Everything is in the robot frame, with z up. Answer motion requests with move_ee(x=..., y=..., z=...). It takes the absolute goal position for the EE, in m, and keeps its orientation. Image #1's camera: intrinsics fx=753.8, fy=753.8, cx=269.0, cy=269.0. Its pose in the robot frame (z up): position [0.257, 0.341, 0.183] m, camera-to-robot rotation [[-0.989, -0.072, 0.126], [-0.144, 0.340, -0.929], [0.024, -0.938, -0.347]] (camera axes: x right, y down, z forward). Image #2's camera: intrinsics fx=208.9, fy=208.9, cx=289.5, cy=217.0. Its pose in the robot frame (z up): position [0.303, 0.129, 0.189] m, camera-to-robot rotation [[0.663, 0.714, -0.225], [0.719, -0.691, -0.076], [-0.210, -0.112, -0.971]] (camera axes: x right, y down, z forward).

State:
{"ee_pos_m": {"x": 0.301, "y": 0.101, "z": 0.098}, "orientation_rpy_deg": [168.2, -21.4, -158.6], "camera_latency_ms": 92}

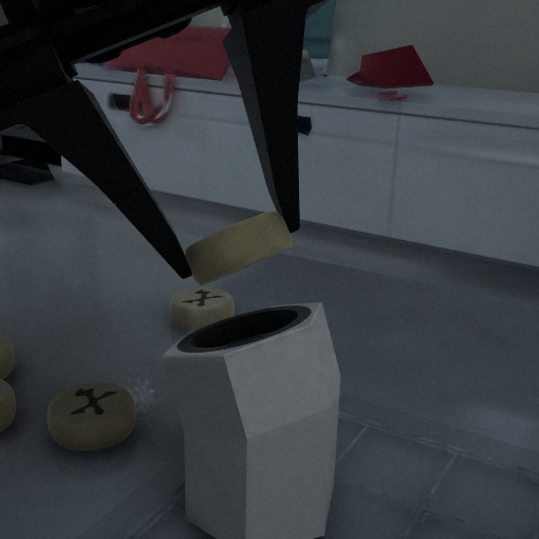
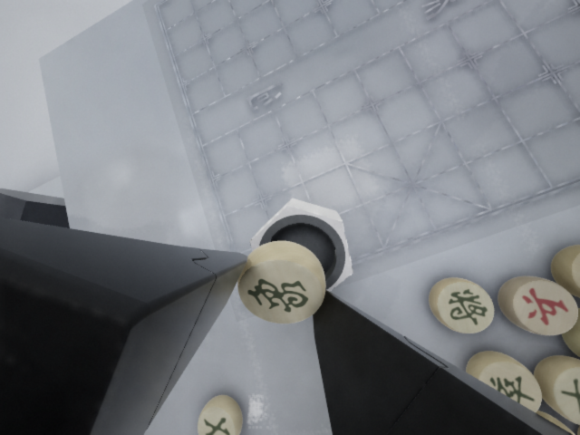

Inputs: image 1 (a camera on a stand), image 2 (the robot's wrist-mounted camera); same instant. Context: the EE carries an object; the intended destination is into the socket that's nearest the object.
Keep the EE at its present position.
move_ee(x=0.301, y=0.101, z=0.098)
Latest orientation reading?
[168.2, -21.4, -158.6]
